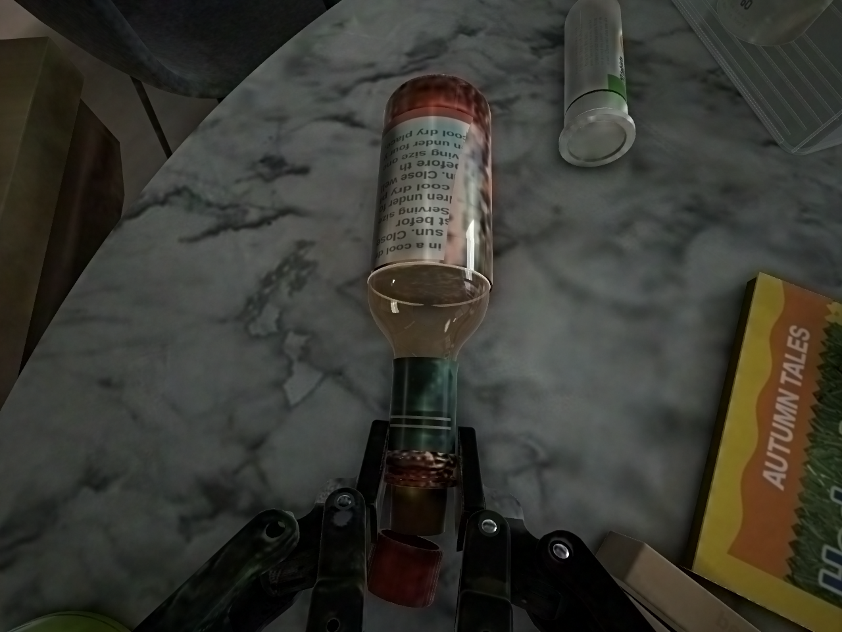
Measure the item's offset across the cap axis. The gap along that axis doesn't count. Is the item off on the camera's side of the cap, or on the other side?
the other side
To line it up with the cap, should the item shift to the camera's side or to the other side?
the camera's side
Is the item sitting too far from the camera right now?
Yes
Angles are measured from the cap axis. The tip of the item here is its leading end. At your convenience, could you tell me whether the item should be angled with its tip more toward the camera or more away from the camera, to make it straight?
Toward
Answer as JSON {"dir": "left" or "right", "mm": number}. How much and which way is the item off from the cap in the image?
{"dir": "right", "mm": 2}
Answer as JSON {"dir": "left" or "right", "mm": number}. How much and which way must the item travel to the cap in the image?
{"dir": "left", "mm": 2}
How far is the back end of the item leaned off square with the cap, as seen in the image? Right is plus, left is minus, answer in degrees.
-12°
